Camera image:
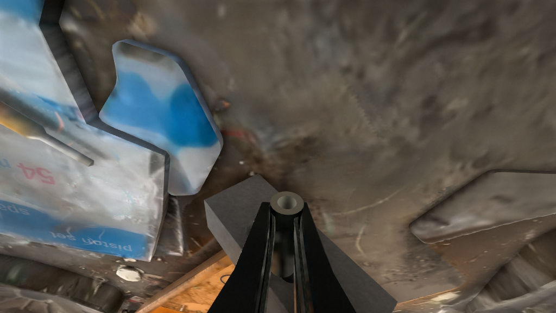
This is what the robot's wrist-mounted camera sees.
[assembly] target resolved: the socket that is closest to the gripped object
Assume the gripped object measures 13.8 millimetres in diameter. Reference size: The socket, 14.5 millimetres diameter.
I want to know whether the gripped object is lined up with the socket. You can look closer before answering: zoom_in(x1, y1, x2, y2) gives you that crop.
zoom_in(200, 163, 350, 313)
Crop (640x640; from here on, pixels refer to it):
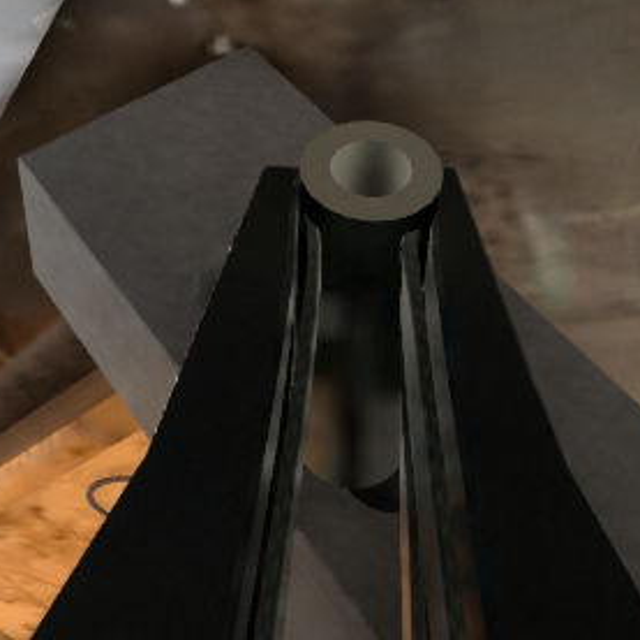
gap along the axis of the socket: 14.4 mm
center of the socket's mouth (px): (388, 453)
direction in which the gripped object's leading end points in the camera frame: [-0.03, 0.86, 0.51]
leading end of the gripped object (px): (351, 430)
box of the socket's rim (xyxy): [334, 400, 441, 512]
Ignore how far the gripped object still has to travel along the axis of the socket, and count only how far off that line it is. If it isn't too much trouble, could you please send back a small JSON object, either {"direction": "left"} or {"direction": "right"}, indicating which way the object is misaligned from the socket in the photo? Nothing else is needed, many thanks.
{"direction": "left"}
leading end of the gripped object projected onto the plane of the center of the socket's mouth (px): (337, 483)
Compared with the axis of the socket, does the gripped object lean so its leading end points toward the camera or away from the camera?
toward
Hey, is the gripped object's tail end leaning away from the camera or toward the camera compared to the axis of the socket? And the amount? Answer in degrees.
5.6° away
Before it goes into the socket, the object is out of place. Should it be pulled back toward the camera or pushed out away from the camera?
Pushed out
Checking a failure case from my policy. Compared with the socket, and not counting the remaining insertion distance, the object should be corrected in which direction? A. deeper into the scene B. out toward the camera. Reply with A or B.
A
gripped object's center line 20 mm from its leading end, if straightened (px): (376, 341)
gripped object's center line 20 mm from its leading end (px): (359, 319)
